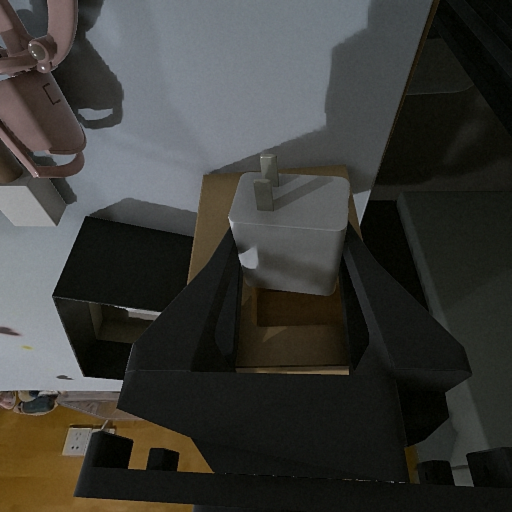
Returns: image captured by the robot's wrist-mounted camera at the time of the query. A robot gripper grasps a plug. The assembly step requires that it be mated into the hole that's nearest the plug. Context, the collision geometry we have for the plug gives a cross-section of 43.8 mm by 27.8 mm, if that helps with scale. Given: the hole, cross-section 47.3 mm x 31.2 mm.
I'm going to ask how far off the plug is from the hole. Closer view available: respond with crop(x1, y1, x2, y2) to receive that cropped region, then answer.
crop(160, 100, 460, 400)
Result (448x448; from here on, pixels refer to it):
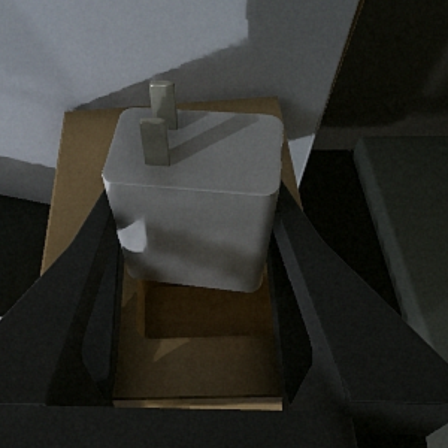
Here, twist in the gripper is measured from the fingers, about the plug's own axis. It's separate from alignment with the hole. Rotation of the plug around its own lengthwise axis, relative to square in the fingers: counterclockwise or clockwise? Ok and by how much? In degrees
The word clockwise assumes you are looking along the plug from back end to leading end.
clockwise, 8°
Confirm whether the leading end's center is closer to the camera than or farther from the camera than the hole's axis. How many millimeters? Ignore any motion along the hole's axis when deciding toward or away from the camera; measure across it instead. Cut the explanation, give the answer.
farther, 14.8 mm
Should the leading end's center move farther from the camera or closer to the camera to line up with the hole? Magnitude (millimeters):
closer, 14.8 mm
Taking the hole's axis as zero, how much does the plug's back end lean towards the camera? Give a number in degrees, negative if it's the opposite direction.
1
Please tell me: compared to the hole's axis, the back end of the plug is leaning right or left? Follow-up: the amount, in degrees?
0°
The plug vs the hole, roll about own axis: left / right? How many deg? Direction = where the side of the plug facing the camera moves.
left, 11°
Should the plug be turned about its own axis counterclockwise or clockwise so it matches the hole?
counterclockwise
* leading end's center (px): [196, 250]
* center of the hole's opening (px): [210, 291]
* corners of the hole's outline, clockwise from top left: [137, 253], [278, 247], [293, 334], [136, 339]
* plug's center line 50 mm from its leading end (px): [193, 145]
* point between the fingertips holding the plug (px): [192, 190]
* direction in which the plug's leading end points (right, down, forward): [0.10, 0.56, 0.82]
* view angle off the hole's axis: 29°
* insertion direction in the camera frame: [0.10, 0.58, 0.81]
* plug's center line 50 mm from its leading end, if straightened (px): [193, 142]
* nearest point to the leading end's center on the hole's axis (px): [210, 289]
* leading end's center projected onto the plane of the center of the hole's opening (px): [196, 252]
